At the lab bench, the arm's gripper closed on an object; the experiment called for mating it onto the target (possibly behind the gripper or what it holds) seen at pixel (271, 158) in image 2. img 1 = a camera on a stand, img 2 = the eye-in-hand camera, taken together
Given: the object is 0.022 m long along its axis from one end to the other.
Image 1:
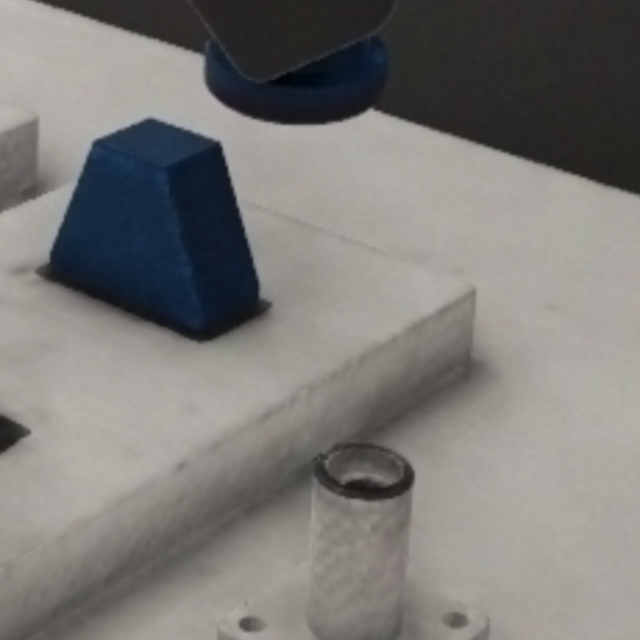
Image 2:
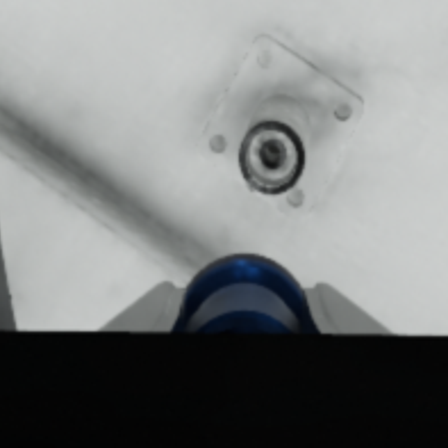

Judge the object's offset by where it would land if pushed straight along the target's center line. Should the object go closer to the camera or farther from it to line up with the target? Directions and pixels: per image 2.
Closer
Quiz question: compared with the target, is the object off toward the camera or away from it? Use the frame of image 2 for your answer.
Away from it
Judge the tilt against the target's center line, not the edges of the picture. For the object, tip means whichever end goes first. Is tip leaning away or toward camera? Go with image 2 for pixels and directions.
away
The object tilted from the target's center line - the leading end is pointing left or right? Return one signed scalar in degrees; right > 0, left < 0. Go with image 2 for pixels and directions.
-5.1
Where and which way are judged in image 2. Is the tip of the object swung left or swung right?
It's swung left.
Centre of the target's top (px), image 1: (364, 467)
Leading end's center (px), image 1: (295, 85)
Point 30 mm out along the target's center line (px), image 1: (386, 135)
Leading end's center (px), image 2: (243, 331)
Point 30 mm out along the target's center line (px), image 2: (249, 238)
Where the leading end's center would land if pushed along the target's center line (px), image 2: (269, 224)
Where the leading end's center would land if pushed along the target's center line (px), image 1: (276, 456)
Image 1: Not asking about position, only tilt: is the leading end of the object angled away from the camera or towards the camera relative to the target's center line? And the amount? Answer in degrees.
5.4° away
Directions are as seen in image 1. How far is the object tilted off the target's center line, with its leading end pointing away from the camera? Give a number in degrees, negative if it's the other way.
5.4
